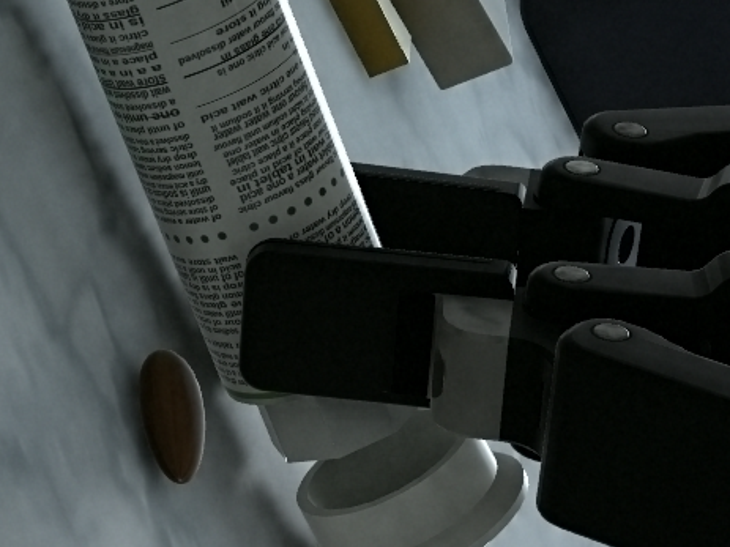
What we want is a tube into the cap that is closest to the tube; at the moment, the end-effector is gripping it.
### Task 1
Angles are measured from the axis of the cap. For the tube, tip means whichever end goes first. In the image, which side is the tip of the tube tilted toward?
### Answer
Left
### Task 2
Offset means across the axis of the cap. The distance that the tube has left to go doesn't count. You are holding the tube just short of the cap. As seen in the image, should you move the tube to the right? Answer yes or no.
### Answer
Yes
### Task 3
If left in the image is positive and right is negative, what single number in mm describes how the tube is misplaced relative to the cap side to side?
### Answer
+2 mm
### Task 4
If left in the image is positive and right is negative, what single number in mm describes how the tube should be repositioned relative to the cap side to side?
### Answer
-2 mm
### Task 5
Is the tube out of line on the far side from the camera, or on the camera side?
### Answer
On the far side from the camera, 1 mm.
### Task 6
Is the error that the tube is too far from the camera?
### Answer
Yes
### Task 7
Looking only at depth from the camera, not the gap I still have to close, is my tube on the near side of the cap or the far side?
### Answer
It's on the far side.
